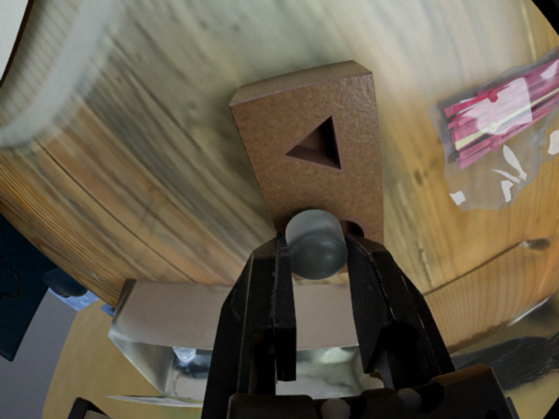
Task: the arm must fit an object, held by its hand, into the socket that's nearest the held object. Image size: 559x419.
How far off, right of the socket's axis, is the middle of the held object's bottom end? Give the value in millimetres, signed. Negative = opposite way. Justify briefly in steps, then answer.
Leading end at (313, 232), socket at (337, 240)
Gap along the axis ≈ 3.8 mm
Pushed straight in, it lands at (312, 225)
Its miss has a component of 22.2 px left
Scale that way ≈ 2.41 px/mm
Offset = 22.2 / 2.41 = 9.2 mm
So: -9.2
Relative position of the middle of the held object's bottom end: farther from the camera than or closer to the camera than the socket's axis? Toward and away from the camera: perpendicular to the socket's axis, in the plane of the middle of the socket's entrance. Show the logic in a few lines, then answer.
Leading end at (313, 232), socket at (337, 240)
Gap along the axis ≈ 3.8 mm
Pushed straight in, it lands at (312, 225)
Its miss has a component of 18.7 px closer to the camera
Scale that way ≈ 1.71 px/mm
Offset = 18.7 / 1.71 = 10.9 mm
So: Closer
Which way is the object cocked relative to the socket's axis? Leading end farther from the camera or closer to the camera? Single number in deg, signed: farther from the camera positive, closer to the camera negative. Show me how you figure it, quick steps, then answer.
Leading end at (313, 232)
10 mm back along its center line: (315, 248)
If it were straight, that would be at (315, 251)
The difference has a component of 2.2 px closer to the camera
At about 1.84 px/mm, that's 2.2 / 1.84 = 1.2 mm
Its back end leans asin(1.2 / 10) = 7° that way, so its leading end points farther from the camera
So: 7
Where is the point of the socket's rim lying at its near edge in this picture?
(335, 220)
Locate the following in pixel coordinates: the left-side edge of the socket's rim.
(310, 245)
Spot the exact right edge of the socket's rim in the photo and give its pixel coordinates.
(364, 236)
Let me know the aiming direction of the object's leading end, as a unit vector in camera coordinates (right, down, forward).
[0.02, -0.53, 0.85]
